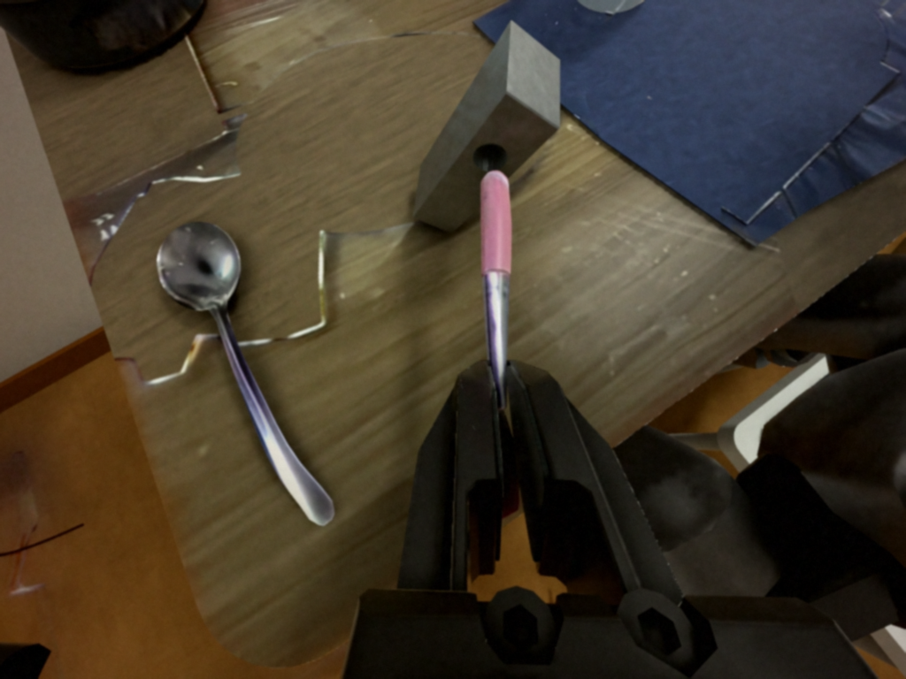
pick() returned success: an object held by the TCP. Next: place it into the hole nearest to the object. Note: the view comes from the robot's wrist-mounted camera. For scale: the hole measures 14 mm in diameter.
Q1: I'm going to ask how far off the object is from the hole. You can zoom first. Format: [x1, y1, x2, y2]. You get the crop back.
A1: [380, 80, 580, 280]
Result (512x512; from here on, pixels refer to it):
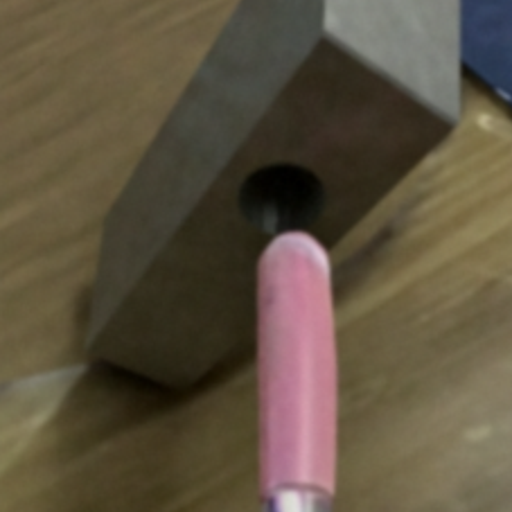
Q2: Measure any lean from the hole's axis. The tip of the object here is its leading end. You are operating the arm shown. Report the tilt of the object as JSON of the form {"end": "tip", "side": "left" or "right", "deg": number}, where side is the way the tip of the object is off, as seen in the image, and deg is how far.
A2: {"end": "tip", "side": "left", "deg": 3.8}
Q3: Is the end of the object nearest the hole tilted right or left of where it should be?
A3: left
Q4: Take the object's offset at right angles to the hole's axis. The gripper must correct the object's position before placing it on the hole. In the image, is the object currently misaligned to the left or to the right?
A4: To the right
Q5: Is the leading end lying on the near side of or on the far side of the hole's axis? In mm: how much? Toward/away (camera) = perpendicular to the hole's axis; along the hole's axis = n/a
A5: 4.2 mm to the near side
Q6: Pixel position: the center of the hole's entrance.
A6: (281, 200)
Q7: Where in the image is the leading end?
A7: (292, 245)
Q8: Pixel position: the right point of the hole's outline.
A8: (326, 201)
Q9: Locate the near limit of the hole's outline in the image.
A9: (284, 162)
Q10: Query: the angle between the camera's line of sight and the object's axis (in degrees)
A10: 46.3
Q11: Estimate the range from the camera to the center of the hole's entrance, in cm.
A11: 15.6 cm
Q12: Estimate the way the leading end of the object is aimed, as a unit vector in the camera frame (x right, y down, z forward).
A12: [0.03, -0.95, 0.30]
